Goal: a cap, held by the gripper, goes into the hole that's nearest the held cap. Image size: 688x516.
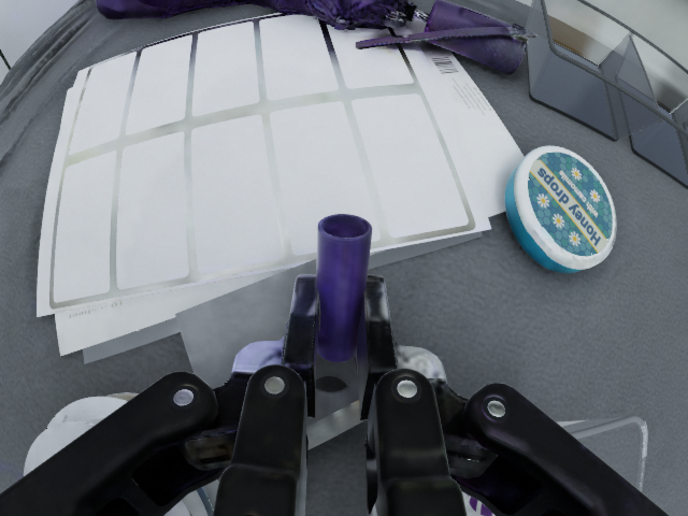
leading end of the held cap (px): (336, 346)
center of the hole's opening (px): (330, 368)
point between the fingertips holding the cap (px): (340, 302)
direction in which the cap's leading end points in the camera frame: [-0.06, 0.83, 0.55]
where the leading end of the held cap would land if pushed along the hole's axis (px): (336, 350)
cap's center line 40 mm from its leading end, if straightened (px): (342, 268)

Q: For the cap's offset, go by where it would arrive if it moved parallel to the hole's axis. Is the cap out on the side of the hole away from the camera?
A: Yes

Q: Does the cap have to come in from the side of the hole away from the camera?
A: Yes

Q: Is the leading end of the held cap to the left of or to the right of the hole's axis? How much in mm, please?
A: right, 2 mm

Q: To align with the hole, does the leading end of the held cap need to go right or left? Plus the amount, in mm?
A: left, 2 mm

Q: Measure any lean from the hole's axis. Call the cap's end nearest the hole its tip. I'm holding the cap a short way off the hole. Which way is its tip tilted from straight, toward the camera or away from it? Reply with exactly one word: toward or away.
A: toward

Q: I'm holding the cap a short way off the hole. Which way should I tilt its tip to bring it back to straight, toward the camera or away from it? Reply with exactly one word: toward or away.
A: away
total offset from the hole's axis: 7 mm
